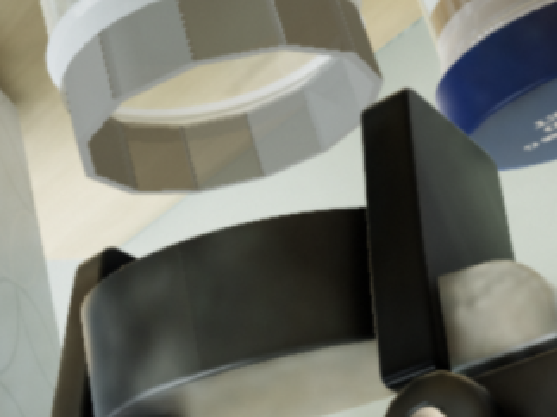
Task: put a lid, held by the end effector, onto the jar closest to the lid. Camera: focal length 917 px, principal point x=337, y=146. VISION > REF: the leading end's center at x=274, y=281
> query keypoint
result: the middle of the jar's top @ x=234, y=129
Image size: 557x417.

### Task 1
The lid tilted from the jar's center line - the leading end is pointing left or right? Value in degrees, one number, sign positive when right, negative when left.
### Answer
4
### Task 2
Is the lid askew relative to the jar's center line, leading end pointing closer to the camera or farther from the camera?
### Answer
farther
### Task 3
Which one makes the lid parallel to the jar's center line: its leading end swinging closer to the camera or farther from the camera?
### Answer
closer
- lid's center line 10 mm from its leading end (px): x=289, y=353
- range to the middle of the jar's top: 13.4 cm
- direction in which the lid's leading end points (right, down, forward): [-0.22, -0.89, 0.40]
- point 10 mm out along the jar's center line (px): x=252, y=191
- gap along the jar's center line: 24 mm
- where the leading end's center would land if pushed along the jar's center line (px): x=232, y=130
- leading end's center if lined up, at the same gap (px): x=276, y=280
